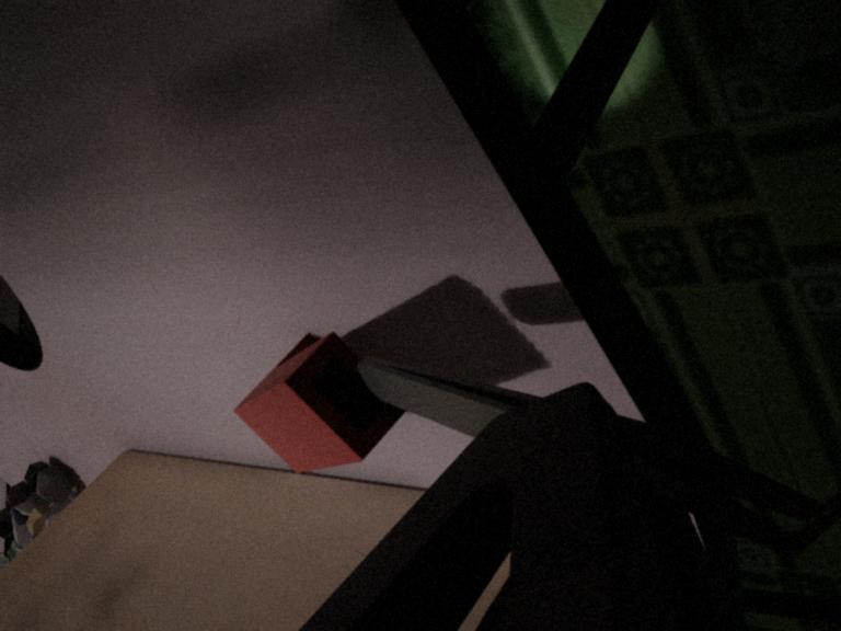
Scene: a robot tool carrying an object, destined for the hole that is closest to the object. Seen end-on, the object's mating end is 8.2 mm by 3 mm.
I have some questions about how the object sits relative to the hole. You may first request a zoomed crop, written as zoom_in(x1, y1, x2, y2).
zoom_in(260, 270, 430, 440)
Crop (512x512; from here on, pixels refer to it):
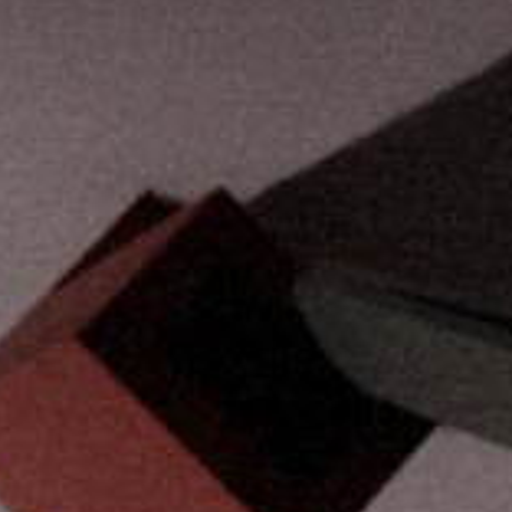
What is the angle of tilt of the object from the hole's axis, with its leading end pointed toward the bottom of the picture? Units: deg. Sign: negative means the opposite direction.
-16
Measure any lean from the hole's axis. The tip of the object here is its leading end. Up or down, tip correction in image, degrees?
Down 16°
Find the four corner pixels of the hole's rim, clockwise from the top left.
(233, 279), (361, 408), (299, 476), (169, 346)
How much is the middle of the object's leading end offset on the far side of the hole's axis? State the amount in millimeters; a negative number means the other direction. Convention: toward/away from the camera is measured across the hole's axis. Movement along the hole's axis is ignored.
+3.7
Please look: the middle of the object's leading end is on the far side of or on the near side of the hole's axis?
far side
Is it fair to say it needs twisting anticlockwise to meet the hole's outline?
Yes
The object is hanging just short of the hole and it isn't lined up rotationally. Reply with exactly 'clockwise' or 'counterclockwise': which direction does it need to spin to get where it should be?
counterclockwise
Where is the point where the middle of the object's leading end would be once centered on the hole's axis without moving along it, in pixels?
(283, 370)
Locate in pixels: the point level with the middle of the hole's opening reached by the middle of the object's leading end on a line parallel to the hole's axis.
(308, 326)
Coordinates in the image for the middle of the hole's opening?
(266, 377)
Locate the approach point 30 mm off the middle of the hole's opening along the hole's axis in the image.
(449, 304)
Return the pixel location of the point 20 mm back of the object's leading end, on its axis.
(473, 368)
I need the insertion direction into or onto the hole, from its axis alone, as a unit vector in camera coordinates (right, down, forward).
[-0.37, 0.20, 0.91]
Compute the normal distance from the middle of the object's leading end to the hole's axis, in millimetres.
4.1 mm
